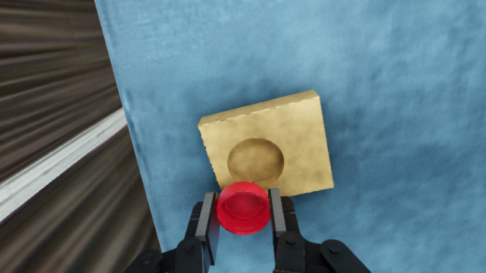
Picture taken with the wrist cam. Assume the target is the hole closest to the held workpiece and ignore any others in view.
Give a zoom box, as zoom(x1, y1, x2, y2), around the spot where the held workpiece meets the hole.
zoom(190, 103, 360, 273)
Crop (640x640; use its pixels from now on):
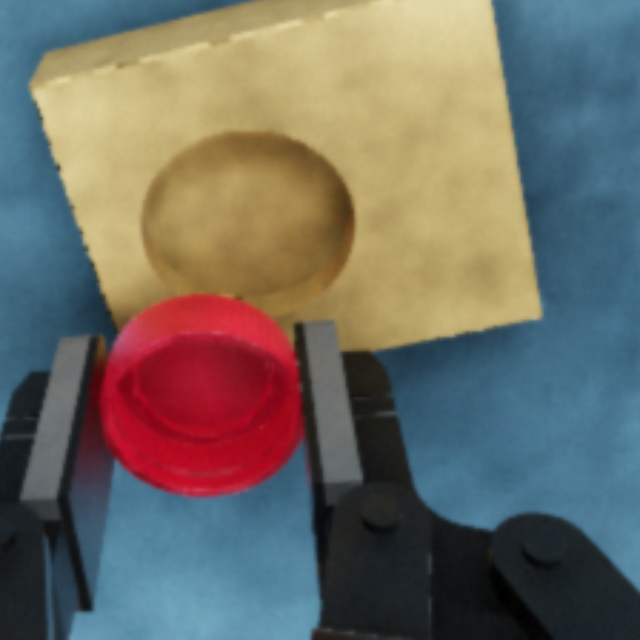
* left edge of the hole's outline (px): (140, 227)
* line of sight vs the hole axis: 29 degrees
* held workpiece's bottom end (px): (202, 370)
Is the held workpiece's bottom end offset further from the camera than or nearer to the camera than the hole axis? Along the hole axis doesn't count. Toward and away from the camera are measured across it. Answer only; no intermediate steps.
further
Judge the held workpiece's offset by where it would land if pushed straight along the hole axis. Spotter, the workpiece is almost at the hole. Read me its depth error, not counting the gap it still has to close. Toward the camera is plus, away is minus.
-23.2 mm
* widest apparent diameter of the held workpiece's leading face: 190 px
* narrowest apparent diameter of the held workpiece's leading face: 154 px
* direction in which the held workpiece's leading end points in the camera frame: [0.01, -0.40, 0.91]
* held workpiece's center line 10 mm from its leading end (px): (202, 409)
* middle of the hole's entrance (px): (247, 228)
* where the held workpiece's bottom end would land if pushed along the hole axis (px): (204, 344)
